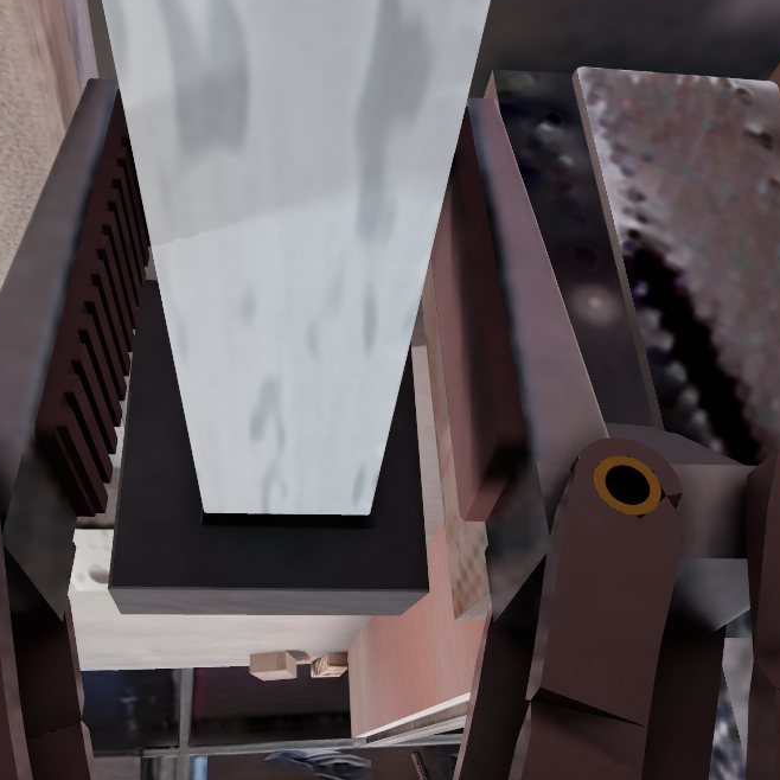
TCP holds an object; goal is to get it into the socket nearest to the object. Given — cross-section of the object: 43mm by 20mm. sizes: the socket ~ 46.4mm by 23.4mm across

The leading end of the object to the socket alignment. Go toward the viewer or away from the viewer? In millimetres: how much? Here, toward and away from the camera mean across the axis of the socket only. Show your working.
Leading end at (288, 480), socket at (289, 485)
Gap along the axis ≈ 4.0 mm
Pushed straight in, it lands at (286, 485)
Its miss has a component of 1.2 px toward the viewer
Scale that way ≈ 3.46 px/mm
Offset = 1.2 / 3.46 = 0.3 mm
Answer: away, 0.3 mm
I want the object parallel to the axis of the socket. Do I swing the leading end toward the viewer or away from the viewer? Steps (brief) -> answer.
Leading end at (288, 480)
50 mm back along its center line: (290, 369)
If it were straight, that would be at (312, 396)
The difference has a component of 20.6 px away from the viewer
At about 4.21 px/mm, that's 20.6 / 4.21 = 4.9 mm
Its back end leans asin(4.9 / 50) = 6° that way, so its leading end points toward the viewer
Answer: away
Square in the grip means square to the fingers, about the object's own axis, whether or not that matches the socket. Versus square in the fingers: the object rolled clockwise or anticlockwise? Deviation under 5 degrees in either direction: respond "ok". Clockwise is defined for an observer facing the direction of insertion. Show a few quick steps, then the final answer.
Across its leading end, its midline runs from (207, 479) to (368, 481)
Square in the fingers, that would run from (207, 479) to (368, 482)
So it's rolled about 0°
Answer: ok
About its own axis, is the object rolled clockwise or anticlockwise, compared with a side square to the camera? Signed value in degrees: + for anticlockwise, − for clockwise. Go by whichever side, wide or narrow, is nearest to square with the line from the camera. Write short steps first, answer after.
Across its leading end, its midline runs from (207, 479) to (368, 481)
Square to the camera, that would run from (206, 479) to (368, 481)
So it's rolled about 0°
Answer: 0
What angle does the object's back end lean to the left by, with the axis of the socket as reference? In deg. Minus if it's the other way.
7
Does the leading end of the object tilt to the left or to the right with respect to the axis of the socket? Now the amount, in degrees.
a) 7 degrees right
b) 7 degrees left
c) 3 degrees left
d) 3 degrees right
a
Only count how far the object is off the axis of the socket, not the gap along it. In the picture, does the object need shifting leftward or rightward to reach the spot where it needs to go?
It needs shifting rightward.
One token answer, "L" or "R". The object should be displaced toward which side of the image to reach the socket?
R
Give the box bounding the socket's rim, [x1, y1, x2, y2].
[200, 442, 375, 529]
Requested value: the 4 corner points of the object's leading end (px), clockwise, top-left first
(209, 446), (367, 449), (370, 515), (203, 513)
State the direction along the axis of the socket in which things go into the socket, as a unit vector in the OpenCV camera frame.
[-0.16, 0.42, 0.89]
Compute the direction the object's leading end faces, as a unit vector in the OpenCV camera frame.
[-0.07, 0.53, 0.84]
